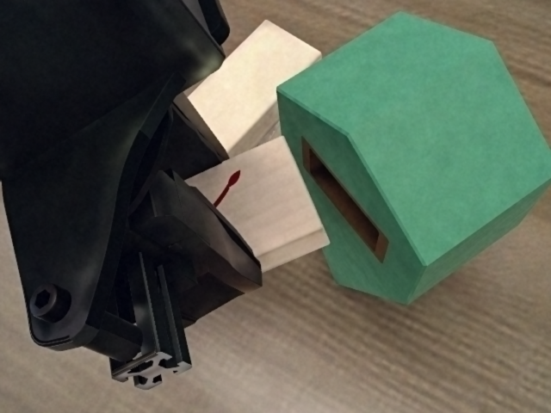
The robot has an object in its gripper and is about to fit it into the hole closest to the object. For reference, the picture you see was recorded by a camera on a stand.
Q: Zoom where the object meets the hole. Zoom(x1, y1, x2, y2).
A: zoom(110, 60, 410, 360)
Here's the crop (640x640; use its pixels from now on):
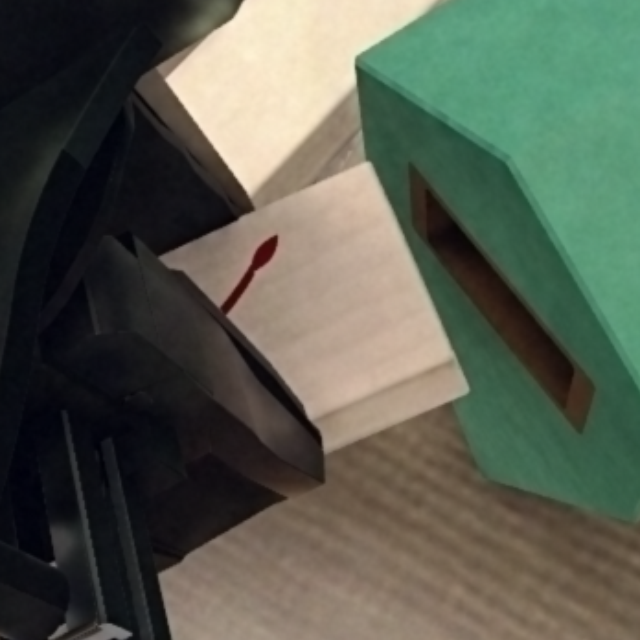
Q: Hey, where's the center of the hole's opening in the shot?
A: [495, 299]
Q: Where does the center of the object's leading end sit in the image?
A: [420, 275]
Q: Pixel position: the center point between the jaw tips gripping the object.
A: [217, 384]
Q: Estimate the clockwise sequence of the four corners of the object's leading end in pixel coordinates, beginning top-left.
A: [368, 156], [391, 205], [472, 394], [454, 357]
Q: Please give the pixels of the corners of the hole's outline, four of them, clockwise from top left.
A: [425, 185], [575, 367], [564, 410], [427, 240]
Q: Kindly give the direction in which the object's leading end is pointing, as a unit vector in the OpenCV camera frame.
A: [0.91, -0.40, -0.07]
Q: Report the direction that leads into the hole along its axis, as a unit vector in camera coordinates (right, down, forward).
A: [0.82, -0.54, 0.17]
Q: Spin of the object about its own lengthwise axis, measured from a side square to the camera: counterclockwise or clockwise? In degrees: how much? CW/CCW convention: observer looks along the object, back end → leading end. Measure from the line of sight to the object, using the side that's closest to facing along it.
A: 25° counterclockwise
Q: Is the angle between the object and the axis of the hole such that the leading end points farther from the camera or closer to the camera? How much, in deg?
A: 14° closer
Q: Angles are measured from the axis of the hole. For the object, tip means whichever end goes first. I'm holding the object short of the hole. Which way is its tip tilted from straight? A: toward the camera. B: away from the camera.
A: A
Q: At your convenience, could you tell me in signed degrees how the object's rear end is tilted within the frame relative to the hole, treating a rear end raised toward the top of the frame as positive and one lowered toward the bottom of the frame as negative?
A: +10°
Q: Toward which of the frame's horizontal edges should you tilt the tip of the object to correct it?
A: Toward the top edge
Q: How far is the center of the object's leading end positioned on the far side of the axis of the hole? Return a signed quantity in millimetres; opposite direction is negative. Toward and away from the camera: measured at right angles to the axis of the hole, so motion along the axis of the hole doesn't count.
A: 0.5
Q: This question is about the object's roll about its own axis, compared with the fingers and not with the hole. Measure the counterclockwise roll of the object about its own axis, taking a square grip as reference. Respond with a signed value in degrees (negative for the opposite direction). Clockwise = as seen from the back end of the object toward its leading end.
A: -11
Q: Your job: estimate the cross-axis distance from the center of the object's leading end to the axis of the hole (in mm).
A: 7.6
